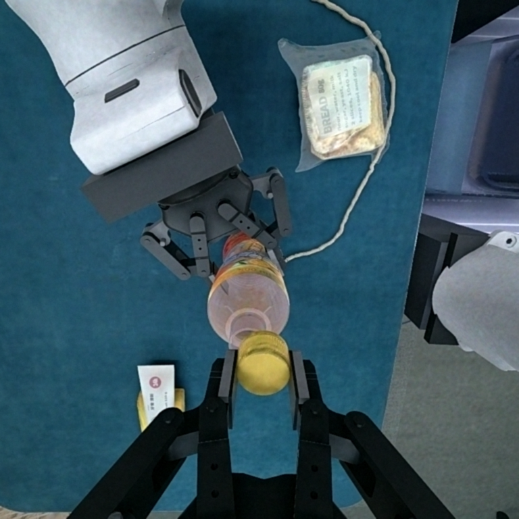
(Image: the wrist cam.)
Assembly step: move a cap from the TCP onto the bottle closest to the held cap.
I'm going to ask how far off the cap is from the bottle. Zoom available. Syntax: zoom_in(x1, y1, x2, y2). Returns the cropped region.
zoom_in(180, 300, 310, 430)
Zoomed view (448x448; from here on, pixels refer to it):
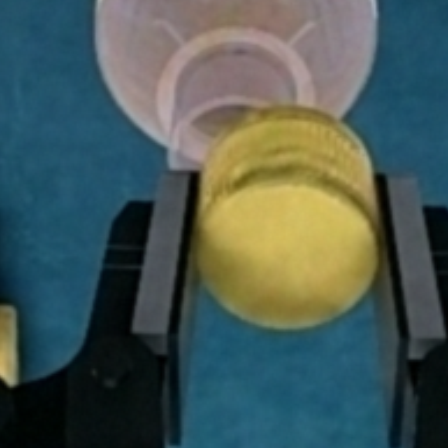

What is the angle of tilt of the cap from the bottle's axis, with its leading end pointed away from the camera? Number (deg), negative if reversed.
1

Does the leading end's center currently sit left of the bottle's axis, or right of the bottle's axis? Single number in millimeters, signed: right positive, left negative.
9.4

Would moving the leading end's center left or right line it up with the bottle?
left

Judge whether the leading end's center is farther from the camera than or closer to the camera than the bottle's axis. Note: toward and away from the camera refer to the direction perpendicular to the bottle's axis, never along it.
closer

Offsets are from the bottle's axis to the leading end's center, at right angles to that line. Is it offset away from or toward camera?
Toward
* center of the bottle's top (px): [235, 155]
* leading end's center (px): [286, 181]
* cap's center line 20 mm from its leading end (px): [287, 255]
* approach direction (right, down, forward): [-0.02, -0.30, 0.95]
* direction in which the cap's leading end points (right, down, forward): [0.00, -0.29, 0.96]

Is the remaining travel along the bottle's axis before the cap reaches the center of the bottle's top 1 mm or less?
no
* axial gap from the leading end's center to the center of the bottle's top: 11.1 mm
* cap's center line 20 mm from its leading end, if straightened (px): [290, 256]
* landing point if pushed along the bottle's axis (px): [284, 146]
